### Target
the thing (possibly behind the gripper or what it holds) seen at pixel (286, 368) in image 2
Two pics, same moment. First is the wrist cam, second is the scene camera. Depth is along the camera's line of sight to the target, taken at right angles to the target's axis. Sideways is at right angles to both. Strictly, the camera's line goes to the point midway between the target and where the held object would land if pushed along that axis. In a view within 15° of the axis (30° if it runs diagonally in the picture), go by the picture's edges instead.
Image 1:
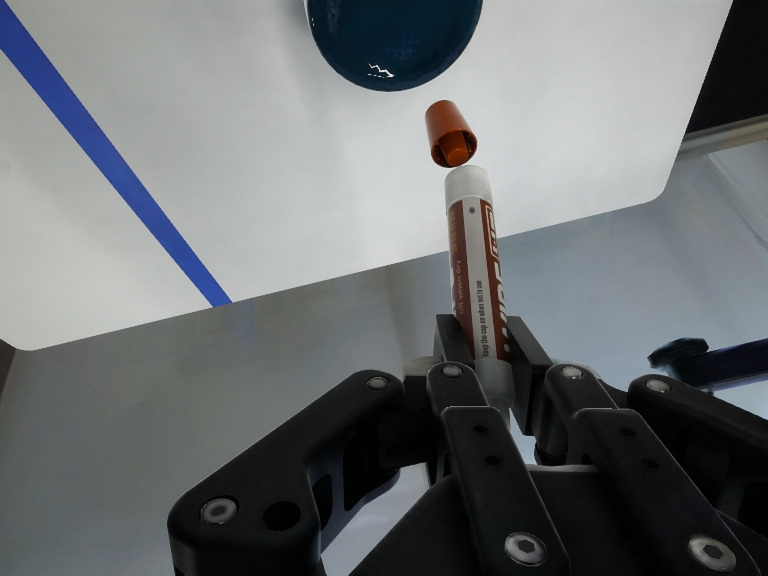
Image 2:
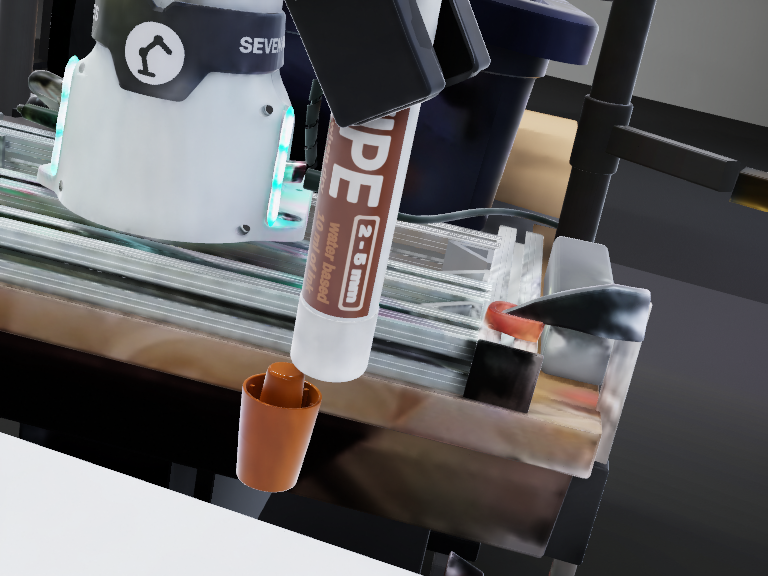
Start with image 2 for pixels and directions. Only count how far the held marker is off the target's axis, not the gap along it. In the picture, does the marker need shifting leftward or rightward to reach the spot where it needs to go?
It needs shifting leftward.
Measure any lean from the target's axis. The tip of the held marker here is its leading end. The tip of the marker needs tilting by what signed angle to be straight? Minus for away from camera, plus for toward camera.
+10.9°
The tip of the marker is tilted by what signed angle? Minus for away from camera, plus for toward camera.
-10.9°
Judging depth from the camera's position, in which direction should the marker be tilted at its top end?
Away from the camera's position
